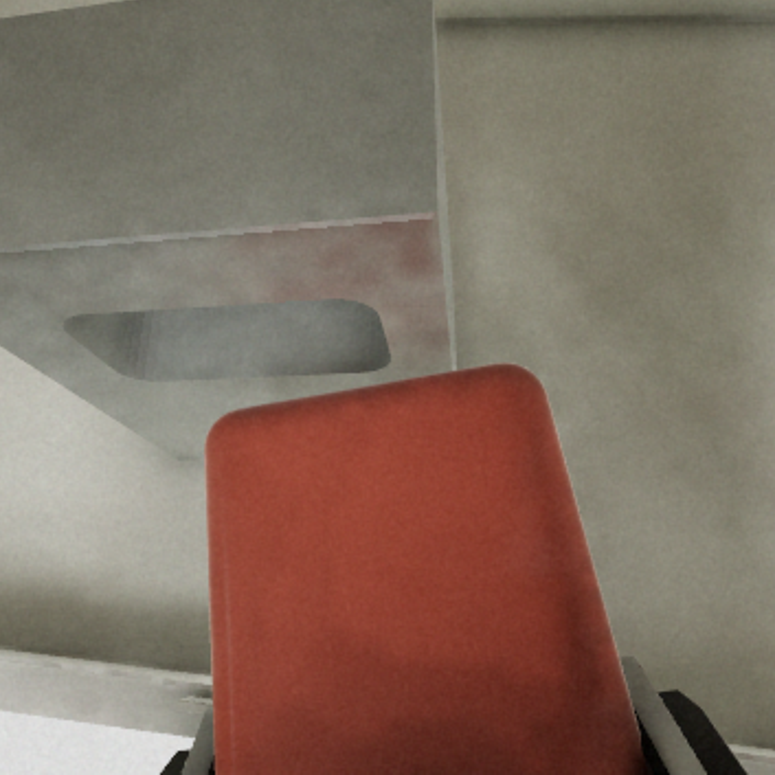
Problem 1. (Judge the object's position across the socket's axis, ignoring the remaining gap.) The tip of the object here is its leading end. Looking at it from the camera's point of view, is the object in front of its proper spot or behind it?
front
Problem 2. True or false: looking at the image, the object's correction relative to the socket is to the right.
False
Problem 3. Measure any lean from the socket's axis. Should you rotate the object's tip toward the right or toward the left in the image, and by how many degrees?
Toward the right, 8.0°
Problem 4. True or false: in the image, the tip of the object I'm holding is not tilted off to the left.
False
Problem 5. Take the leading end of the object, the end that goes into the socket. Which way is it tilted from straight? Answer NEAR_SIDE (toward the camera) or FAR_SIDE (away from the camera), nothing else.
FAR_SIDE
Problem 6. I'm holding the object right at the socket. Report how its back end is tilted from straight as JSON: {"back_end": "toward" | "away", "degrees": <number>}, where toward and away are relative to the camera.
{"back_end": "toward", "degrees": 4.5}
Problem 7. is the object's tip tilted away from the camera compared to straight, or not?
yes
